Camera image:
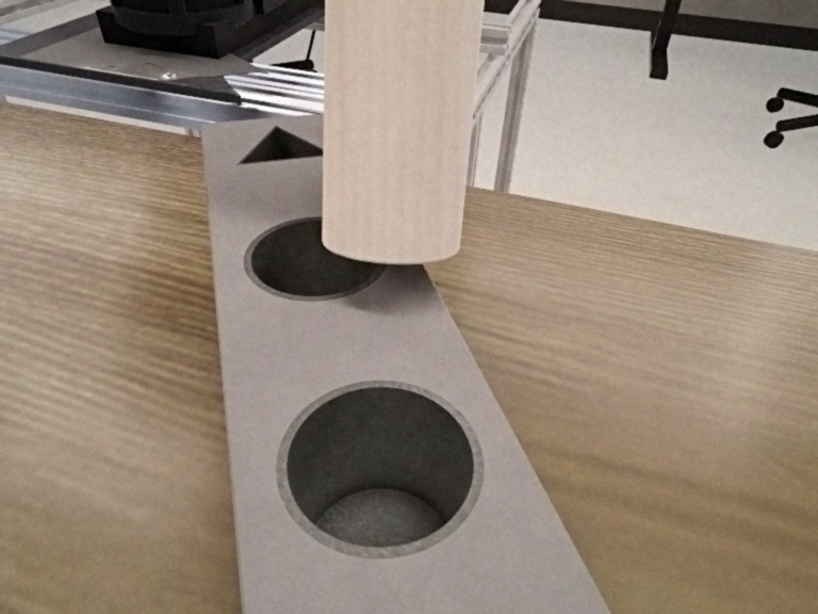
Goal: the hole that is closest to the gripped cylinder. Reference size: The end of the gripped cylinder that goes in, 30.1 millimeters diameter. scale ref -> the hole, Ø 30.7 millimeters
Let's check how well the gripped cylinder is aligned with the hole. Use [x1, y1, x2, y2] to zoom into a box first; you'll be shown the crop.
[60, 0, 570, 510]
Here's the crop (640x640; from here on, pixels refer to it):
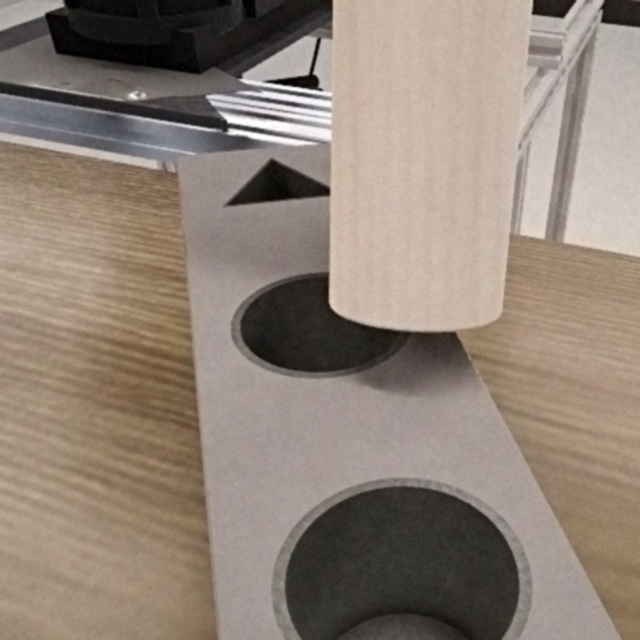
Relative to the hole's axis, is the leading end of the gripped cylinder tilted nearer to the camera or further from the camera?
nearer
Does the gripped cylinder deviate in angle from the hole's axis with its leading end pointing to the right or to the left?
left
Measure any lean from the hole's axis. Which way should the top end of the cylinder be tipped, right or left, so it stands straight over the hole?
It should be tipped left.
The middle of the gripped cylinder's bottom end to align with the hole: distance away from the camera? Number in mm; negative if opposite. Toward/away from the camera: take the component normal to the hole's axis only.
9.5
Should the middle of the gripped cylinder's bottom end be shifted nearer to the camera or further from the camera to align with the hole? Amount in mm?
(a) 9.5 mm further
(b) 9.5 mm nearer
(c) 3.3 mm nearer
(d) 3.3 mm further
a
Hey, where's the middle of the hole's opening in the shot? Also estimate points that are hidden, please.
(322, 320)
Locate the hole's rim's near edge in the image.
(320, 372)
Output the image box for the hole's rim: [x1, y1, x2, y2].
[240, 276, 403, 372]
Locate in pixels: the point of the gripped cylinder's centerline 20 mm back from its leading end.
(422, 190)
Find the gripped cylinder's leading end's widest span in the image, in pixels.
172
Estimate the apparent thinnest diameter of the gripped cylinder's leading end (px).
44
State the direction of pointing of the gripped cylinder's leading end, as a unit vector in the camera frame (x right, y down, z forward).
[-0.06, 0.93, 0.35]
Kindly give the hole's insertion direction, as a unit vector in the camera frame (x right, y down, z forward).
[-0.04, 0.76, 0.65]
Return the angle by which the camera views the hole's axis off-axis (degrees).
55
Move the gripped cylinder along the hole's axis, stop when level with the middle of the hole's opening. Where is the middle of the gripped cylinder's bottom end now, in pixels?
(414, 348)
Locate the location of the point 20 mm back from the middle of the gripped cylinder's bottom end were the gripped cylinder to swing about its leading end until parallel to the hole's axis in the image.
(417, 202)
